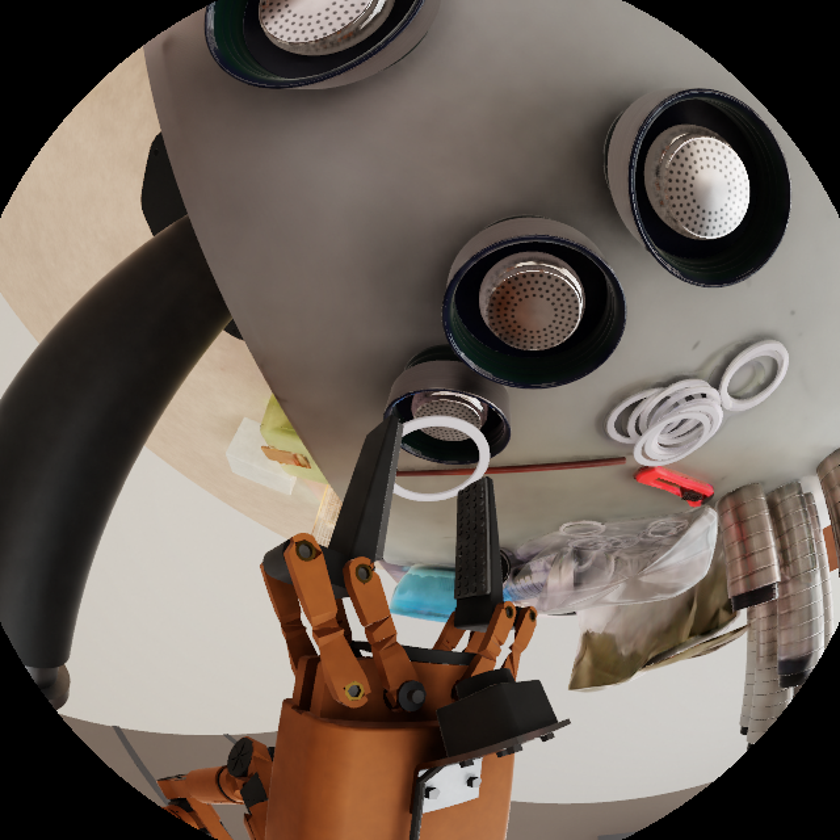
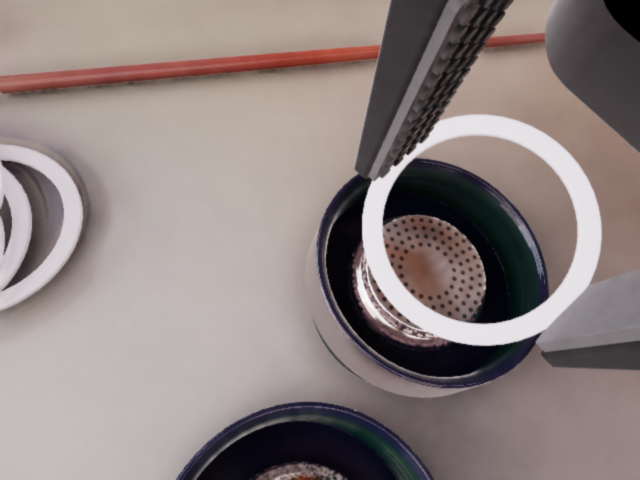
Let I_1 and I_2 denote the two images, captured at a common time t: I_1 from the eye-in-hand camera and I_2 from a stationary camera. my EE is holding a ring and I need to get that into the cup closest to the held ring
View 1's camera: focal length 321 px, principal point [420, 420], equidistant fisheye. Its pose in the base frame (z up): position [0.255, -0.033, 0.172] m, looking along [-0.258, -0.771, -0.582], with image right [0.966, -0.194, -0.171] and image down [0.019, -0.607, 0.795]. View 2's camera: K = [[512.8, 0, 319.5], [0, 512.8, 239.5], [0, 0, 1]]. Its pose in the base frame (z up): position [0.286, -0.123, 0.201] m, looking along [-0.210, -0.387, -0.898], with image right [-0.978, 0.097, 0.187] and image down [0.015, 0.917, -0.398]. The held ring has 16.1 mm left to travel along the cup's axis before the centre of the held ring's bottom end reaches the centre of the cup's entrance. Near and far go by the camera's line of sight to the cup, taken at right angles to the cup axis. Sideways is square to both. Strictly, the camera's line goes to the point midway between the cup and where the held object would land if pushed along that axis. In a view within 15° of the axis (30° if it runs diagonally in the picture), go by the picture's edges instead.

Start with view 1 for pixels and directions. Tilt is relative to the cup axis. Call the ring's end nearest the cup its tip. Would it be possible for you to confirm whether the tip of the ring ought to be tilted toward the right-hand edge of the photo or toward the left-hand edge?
It ought to be tilted toward the right-hand edge.
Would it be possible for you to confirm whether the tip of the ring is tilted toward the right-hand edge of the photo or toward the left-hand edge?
It is tilted toward the left-hand edge.
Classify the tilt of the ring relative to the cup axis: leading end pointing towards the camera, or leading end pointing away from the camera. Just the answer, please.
Away
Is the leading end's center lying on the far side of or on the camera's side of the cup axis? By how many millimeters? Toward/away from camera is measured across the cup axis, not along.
Far side, 4.2 mm
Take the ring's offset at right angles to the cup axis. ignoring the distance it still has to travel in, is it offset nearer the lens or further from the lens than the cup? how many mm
further from the lens, 4.2 mm
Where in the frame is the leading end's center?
[432, 462]
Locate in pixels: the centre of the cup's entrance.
[445, 433]
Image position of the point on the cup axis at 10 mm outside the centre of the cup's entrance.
[443, 449]
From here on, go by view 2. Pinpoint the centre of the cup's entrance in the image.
[436, 262]
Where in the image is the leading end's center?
[477, 227]
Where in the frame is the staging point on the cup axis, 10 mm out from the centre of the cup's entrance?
[452, 248]
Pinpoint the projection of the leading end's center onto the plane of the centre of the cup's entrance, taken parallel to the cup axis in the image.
[451, 251]
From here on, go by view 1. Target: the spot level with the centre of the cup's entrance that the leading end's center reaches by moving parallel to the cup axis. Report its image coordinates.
[437, 436]
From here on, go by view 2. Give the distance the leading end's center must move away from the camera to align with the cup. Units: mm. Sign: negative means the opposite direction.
-5.9
